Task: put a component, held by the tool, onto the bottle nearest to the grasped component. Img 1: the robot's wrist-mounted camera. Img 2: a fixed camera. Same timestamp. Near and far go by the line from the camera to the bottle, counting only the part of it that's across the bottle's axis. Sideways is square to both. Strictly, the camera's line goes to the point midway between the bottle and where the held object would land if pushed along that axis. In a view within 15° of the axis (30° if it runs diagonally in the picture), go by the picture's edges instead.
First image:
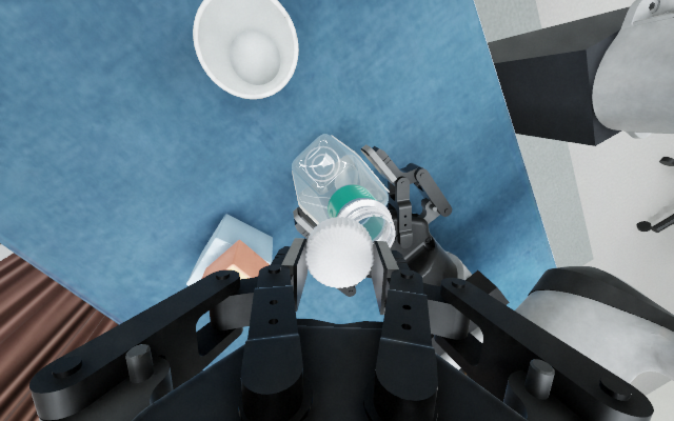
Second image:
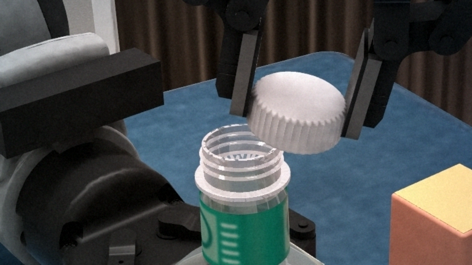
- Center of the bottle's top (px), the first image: [371, 237]
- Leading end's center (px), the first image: [339, 247]
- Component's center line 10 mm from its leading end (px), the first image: [339, 254]
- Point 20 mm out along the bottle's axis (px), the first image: [382, 254]
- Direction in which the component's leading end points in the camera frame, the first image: [0.02, -0.27, 0.96]
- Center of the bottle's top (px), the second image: [241, 141]
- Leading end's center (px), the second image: [293, 126]
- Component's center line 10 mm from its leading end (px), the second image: [298, 104]
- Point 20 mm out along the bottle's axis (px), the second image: [238, 94]
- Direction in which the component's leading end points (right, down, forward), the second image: [-0.16, 0.81, 0.56]
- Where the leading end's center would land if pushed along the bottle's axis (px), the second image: [293, 139]
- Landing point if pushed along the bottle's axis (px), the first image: [337, 242]

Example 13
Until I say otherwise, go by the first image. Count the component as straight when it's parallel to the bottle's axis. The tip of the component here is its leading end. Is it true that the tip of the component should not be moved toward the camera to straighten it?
No

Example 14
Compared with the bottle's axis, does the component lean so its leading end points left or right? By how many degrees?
Right, 7.9 degrees
